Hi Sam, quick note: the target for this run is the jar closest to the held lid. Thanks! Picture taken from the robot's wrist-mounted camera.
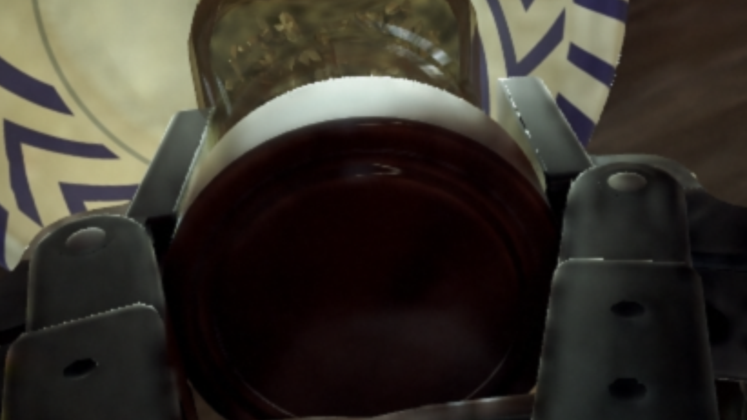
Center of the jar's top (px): (355, 199)
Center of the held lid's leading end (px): (367, 251)
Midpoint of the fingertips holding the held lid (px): (364, 146)
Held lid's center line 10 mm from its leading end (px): (369, 299)
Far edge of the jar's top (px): (373, 314)
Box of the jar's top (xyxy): [211, 63, 494, 316]
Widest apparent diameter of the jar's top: 283 px
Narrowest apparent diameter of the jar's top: 250 px
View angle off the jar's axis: 28 deg
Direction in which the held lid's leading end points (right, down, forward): [-0.06, -0.47, 0.88]
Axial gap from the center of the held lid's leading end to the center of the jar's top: 14.2 mm
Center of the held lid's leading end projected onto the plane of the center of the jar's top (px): (358, 195)

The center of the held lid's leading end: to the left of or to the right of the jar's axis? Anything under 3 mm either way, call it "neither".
neither

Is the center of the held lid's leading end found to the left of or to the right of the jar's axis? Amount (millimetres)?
0.4 mm right

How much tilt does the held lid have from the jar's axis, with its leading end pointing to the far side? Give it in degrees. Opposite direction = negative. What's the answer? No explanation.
1

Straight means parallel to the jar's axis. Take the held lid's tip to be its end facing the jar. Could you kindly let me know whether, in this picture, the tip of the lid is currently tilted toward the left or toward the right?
The tip is tilted toward the right.

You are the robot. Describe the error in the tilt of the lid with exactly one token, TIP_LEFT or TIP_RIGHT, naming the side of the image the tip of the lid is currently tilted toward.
TIP_RIGHT
